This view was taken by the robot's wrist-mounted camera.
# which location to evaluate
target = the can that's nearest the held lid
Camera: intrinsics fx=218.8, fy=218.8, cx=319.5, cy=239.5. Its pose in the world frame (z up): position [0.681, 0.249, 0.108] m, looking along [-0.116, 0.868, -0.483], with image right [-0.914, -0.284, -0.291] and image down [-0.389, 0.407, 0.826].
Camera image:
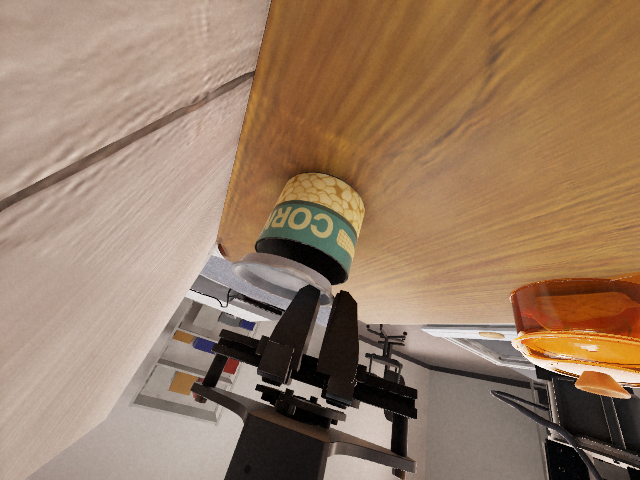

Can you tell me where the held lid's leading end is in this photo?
(287, 275)
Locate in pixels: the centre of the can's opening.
(300, 264)
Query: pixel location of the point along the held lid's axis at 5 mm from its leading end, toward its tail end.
(284, 282)
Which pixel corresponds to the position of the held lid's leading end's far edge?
(284, 285)
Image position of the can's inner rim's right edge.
(343, 281)
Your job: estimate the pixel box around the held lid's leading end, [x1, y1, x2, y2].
[242, 252, 331, 292]
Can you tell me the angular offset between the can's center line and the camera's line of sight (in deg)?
69°
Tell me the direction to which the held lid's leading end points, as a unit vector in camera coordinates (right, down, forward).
[0.28, -0.84, 0.46]
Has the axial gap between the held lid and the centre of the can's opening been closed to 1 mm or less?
No
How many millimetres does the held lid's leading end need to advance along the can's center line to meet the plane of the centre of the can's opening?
10.0 mm
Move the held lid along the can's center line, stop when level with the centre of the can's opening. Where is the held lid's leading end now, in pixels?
(292, 261)
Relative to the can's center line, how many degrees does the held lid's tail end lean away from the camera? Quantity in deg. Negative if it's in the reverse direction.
1
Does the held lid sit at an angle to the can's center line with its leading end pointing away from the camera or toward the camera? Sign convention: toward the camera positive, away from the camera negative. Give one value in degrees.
1
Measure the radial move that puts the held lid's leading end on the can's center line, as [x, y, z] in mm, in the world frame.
[-5.6, 0.3, 0.0]
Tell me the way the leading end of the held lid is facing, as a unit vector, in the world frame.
[0.02, -0.02, -1.00]
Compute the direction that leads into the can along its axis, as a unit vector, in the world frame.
[0.00, 0.00, -1.00]
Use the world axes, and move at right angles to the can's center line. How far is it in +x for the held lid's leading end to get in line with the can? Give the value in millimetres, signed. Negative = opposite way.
-5.6
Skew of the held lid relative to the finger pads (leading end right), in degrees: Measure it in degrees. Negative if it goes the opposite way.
1
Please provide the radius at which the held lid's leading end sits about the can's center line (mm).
5.6 mm
